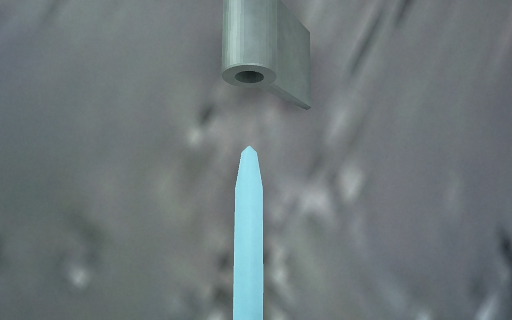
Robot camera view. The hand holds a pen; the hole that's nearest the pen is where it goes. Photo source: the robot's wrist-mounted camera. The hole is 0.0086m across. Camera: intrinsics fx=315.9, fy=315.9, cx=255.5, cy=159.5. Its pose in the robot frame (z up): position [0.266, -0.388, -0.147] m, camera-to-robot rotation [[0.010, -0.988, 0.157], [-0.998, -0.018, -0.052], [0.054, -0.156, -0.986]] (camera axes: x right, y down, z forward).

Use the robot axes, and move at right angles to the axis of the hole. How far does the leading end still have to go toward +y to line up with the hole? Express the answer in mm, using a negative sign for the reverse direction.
0.4
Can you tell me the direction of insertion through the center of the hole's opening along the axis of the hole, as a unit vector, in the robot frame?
[1.00, 0.00, 0.00]
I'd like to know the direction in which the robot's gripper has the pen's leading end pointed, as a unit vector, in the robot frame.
[1.00, 0.01, 0.08]
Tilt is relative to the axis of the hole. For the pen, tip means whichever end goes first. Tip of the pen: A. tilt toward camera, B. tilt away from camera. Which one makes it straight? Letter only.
B
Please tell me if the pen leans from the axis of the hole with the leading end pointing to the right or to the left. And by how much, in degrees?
left, 0.4°
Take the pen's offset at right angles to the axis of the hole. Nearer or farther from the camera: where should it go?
nearer
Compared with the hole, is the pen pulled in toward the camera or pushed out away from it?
Pushed out
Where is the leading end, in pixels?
[249, 145]
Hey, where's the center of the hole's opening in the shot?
[249, 77]
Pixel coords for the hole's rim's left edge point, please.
[234, 76]
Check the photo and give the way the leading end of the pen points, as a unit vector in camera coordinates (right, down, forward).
[0.01, -1.00, 0.07]
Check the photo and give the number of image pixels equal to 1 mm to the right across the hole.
3.4
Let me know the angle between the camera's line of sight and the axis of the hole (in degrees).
66.3°
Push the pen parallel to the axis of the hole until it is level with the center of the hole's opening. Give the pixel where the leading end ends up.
[250, 82]
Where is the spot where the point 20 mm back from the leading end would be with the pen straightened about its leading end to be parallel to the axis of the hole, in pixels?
[248, 213]
